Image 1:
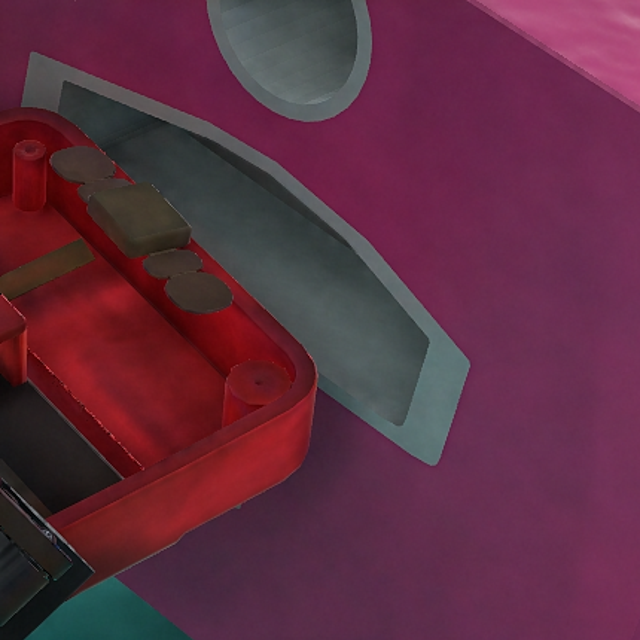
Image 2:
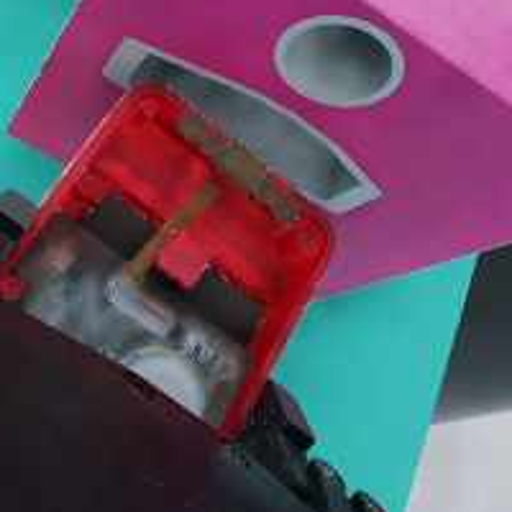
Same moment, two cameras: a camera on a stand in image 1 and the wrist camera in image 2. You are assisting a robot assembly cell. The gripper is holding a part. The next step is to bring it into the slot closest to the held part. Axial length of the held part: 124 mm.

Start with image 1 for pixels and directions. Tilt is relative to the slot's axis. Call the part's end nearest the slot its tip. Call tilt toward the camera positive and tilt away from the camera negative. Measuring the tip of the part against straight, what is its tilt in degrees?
+14.0°
